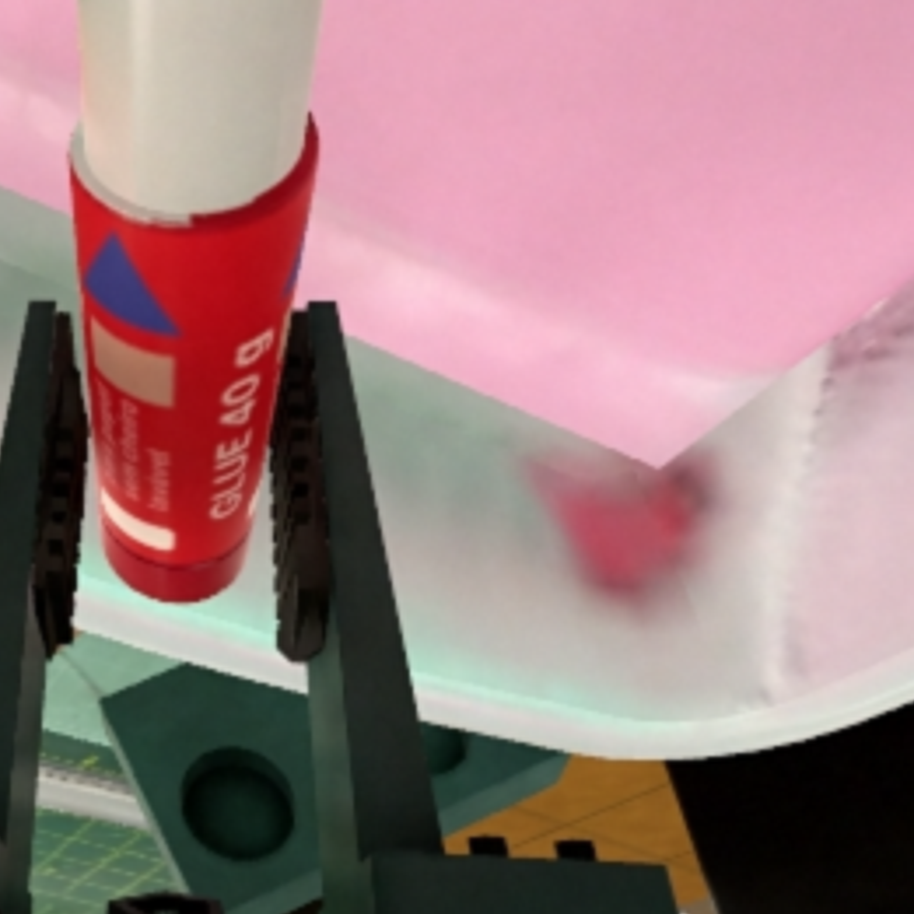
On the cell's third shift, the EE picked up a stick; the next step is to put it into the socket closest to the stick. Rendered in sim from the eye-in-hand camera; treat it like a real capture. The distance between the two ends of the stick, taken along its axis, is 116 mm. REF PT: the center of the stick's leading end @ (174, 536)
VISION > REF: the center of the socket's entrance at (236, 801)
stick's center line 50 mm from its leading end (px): (164, 363)
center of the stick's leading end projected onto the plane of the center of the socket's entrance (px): (197, 783)

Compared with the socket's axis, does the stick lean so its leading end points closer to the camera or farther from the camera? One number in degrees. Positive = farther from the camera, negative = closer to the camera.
9

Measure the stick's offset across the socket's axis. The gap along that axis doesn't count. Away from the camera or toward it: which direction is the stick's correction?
Toward the camera.

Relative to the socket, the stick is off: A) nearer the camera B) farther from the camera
B
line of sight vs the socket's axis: 24°

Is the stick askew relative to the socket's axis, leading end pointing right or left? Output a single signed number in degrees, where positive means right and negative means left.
-1
